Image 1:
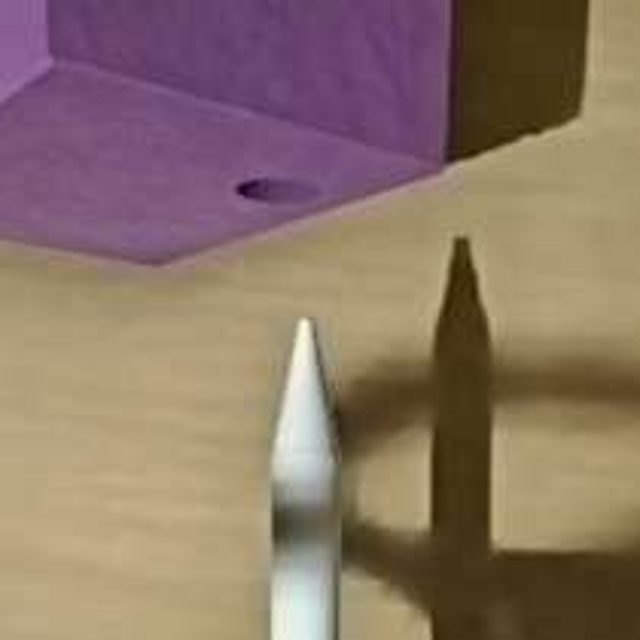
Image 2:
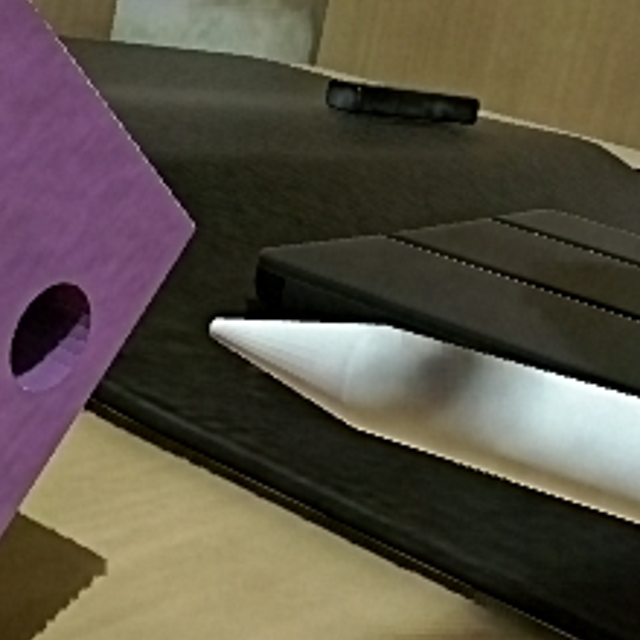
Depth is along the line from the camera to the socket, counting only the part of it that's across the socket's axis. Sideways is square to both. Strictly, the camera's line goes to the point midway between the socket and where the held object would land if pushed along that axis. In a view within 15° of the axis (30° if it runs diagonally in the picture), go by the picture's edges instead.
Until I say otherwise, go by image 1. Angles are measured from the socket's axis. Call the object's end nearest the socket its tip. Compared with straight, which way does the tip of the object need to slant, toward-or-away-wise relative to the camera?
Toward the camera

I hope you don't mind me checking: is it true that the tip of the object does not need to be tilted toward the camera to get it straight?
No

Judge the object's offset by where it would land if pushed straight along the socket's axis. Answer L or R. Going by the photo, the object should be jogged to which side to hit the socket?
L

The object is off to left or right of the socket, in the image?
Right

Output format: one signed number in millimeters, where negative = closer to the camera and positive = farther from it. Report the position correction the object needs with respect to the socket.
5.6

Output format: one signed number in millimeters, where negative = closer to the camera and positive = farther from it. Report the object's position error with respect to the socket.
-5.6

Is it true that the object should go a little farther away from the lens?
Yes
